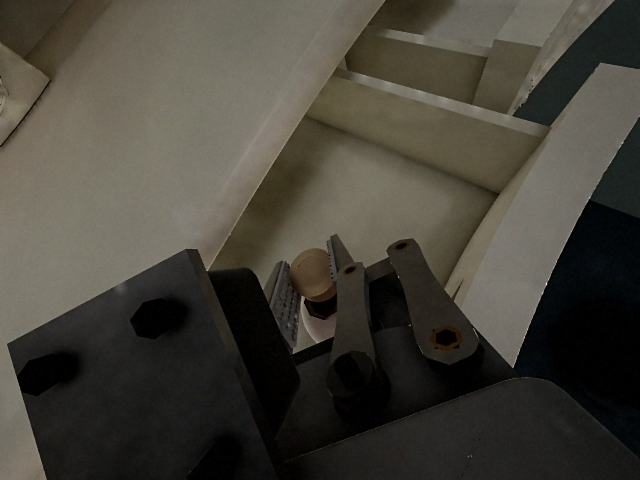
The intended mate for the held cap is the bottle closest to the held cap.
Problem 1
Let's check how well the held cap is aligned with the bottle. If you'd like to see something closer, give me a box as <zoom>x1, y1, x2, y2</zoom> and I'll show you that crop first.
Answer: <zoom>240, 210, 380, 350</zoom>
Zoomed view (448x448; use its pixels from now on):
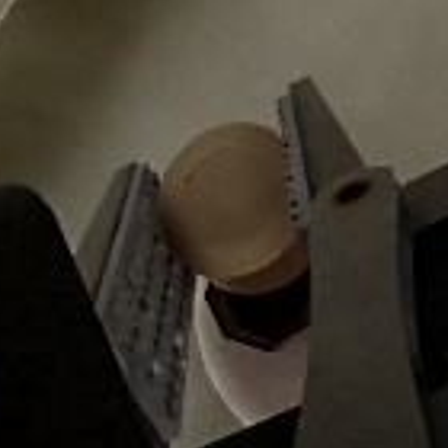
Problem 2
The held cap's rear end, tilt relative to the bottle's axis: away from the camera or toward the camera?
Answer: Away
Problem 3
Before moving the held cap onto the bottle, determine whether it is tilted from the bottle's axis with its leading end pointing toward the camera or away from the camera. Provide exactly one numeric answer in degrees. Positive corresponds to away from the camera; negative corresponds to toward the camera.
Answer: -5
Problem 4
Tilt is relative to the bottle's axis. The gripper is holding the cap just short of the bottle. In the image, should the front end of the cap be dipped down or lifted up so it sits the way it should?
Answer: up
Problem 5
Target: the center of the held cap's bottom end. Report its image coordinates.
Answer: (256, 218)
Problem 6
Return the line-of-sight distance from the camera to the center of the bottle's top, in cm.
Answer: 16.1 cm
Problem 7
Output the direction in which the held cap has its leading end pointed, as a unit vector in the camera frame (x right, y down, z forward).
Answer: [0.33, 0.41, 0.85]
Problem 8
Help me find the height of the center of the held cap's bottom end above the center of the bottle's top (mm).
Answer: 7.7 mm
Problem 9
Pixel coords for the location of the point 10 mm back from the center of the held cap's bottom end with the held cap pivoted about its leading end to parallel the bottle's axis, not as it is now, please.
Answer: (240, 210)
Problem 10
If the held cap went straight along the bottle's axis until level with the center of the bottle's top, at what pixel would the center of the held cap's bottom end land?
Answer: (267, 224)
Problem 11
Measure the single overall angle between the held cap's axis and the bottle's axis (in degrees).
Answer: 8°
